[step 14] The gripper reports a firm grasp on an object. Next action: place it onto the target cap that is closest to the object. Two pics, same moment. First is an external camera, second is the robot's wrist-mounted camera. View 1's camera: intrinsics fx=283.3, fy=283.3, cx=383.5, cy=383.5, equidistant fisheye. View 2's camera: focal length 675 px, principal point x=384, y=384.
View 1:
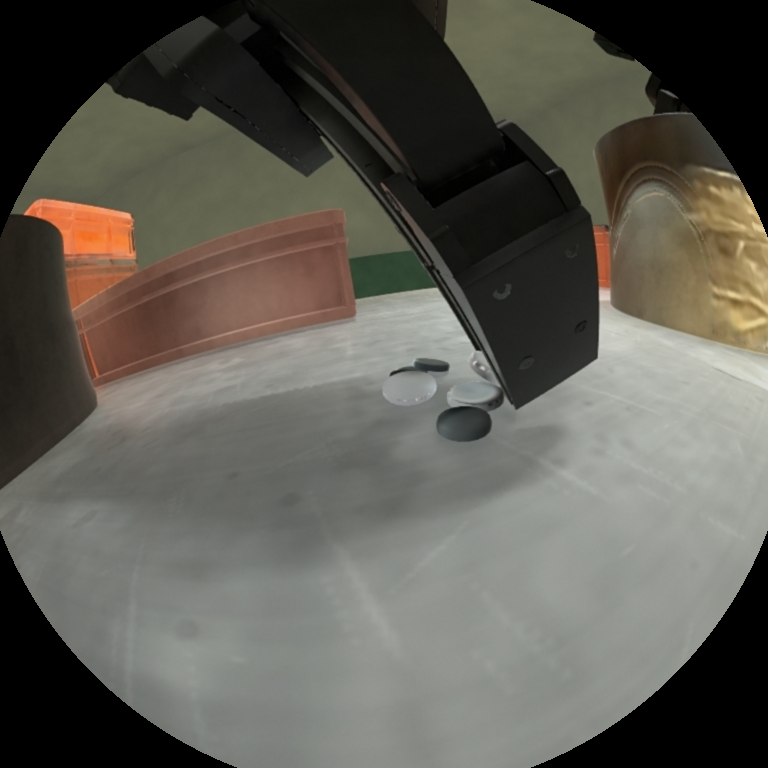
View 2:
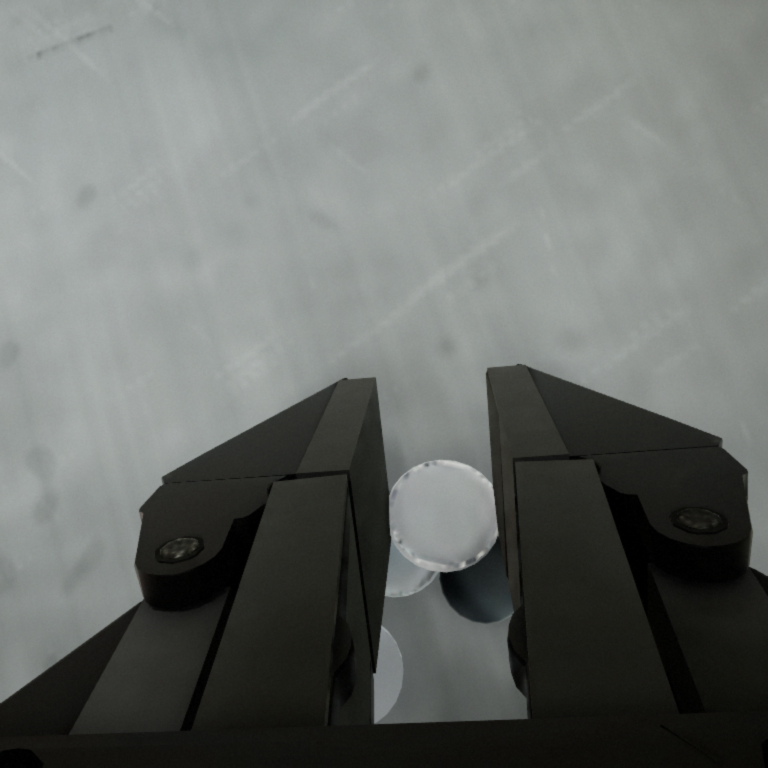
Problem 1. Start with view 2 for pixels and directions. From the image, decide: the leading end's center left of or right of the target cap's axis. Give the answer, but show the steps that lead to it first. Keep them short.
Leading end at x=443, y=516, target cap at x=393, y=543
Gap along the axis ≈ 9.5 mm
Pushed straight on, it lands at x=446, y=514
Its miss has a component of 53.7 px right
Scale that way ≈ 5.43 px/mm
Offset = 53.7 / 5.43 = 9.9 mm
So: right
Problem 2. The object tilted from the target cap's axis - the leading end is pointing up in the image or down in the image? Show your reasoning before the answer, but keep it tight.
Leading end at x=443, y=516
10 mm back along its center line: x=442, y=492
If it were straight, that would be at x=439, y=518
The difference has a component of 25.9 px up in the image
At about 6.52 px/mm, that's 25.9 / 6.52 = 4.0 mm
Its back end leans asin(4.0 / 10) = 24° that way, so its leading end points down in the image
So: down
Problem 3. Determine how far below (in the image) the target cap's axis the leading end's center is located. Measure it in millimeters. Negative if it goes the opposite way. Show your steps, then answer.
Leading end at x=443, y=516, target cap at x=393, y=543
Gap along the axis ≈ 9.5 mm
Pushed straight on, it lands at x=446, y=514
Its miss has a component of 29.6 px up in the image
Scale that way ≈ 5.57 px/mm
Offset = 29.6 / 5.57 = 5.3 mm
So: -5.3
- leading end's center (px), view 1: x=498, y=373
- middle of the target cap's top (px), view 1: x=475, y=391
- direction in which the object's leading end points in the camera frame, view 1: [-0.25, 0.85, 0.46]
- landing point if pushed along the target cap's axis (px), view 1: x=498, y=403
